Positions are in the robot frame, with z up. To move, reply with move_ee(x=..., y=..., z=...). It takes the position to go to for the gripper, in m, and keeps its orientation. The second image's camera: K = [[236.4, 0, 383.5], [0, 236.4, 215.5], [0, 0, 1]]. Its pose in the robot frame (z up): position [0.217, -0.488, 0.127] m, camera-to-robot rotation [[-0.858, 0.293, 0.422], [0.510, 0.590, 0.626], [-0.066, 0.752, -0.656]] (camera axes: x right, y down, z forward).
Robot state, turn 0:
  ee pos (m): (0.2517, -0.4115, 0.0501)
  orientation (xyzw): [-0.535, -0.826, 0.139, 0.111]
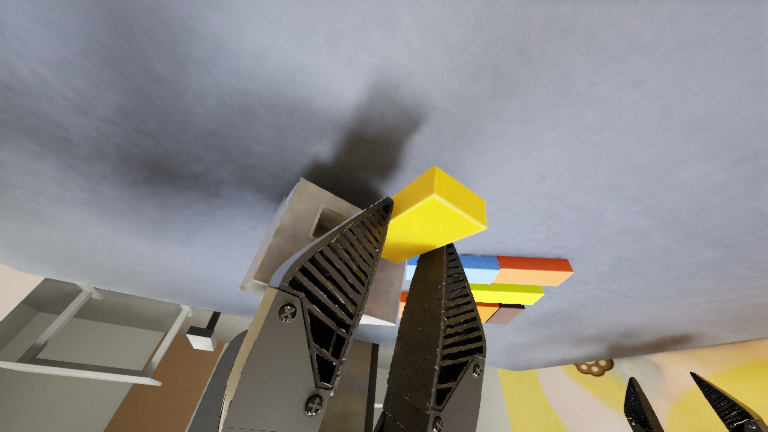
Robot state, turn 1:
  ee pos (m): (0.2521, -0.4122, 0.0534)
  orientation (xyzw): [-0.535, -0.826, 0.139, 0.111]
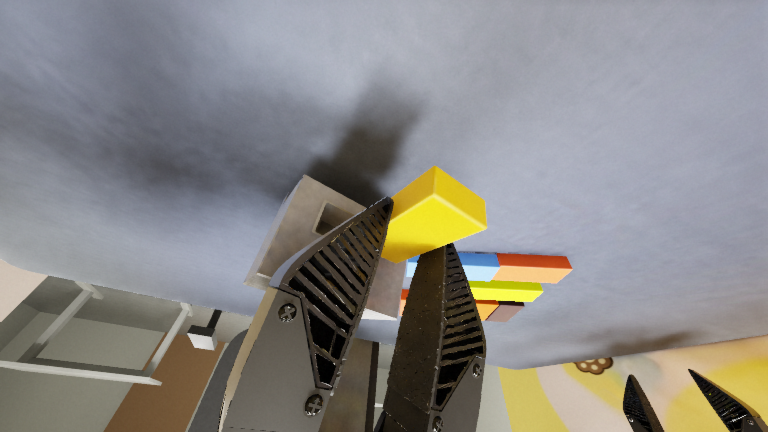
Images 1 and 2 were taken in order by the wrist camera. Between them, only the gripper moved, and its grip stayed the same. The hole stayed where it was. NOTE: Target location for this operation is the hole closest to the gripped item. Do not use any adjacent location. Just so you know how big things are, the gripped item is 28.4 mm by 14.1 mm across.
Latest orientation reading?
[-0.535, -0.826, 0.139, 0.111]
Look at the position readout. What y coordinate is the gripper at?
-0.4122 m
